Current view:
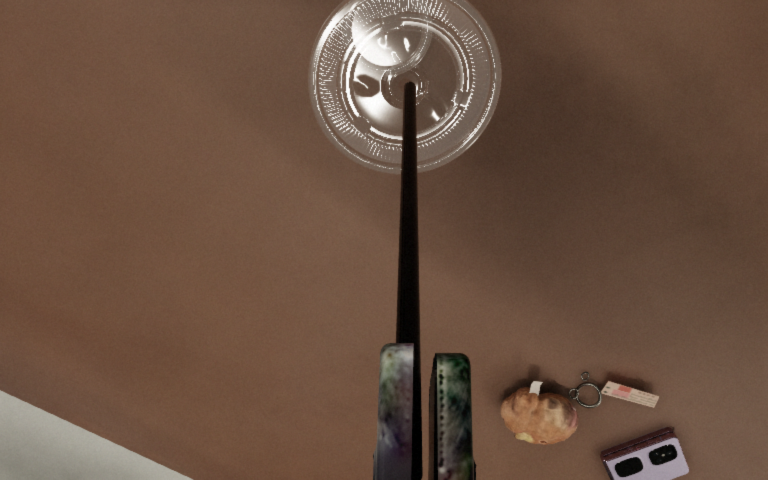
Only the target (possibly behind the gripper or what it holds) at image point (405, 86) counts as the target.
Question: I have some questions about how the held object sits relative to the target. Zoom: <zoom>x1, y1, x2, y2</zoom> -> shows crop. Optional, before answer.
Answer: <zoom>310, 0, 640, 330</zoom>
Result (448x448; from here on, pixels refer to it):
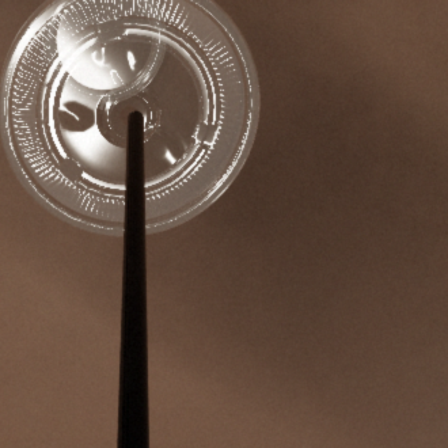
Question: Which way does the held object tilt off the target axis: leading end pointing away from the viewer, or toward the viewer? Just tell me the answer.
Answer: toward
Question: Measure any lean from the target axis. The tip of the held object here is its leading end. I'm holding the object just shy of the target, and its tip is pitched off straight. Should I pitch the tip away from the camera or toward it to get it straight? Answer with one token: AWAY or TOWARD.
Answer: AWAY
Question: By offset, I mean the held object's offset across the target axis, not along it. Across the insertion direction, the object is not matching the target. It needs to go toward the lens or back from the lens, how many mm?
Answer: Back from the lens, 7 mm.
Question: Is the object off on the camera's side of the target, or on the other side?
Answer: the camera's side
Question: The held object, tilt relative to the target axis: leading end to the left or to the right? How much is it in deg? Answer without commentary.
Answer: right, 7 deg
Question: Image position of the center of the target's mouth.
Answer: (130, 117)
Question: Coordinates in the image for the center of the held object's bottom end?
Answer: (135, 118)
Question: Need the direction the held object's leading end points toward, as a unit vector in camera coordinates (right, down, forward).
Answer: [0.04, -0.57, 0.82]
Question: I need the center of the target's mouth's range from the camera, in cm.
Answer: 31.3 cm
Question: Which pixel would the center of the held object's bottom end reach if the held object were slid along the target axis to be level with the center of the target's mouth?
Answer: (128, 98)
